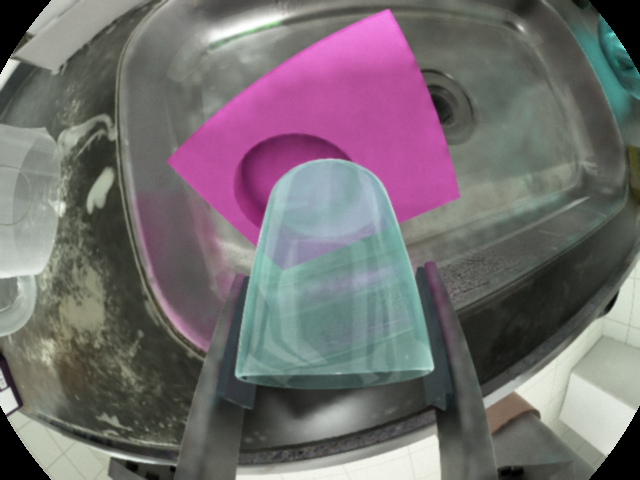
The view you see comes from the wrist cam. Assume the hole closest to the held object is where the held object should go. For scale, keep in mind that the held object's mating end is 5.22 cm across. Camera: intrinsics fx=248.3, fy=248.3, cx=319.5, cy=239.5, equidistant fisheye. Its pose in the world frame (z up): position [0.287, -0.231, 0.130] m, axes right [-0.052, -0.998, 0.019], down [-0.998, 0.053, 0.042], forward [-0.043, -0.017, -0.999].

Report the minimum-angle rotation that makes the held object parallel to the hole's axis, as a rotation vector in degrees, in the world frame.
[0, 7, 0]
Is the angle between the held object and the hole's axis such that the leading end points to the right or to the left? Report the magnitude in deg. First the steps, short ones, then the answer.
Leading end at [328, 204]
50 mm back along its center line: [332, 317]
If it were straight, that would be at [332, 309]
The difference has a component of 2.0 px to the right
At about 3.25 px/mm, that's 2.0 / 3.25 = 0.6 mm
Its rear end leans asin(0.6 / 50) = 1° that way, so its leading end points to the left
Final answer: Left, 1°
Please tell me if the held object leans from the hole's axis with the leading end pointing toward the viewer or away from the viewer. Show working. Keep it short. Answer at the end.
If it were straight, the held object would be seen about 37° from end-on
It's seen about 45° from end-on
Its rear end leans 45 - 37 = 8° away from the viewer, so its leading end points toward the viewer
Final answer: Toward
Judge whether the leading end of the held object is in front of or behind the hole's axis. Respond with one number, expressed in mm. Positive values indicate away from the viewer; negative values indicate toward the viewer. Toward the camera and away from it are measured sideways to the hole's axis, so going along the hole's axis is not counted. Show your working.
Leading end at [328, 204], hole at [296, 194]
Gap along the axis ≈ 6.2 mm
Pushed straight in, it lands at [328, 196]
Its miss has a component of 1.5 px away from the viewer
Scale that way ≈ 1.81 px/mm
Offset = 1.5 / 1.81 = 0.8 mm
Final answer: 0.8
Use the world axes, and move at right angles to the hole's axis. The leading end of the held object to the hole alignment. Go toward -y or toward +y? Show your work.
Move to the right ≈ -14.3 mm, along [-0.09, -1.00, -0.02]
Move away from the viewer ≈ -0.8 mm, along [-0.73, 0.07, -0.68]
y: -14.3 × -1.0 + -0.8 × 0.07 = 14.2 mm
Final answer: +y
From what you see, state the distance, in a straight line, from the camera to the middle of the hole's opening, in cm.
11.2 cm
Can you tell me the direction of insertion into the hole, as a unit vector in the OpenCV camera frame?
[0.00, -0.71, 0.70]
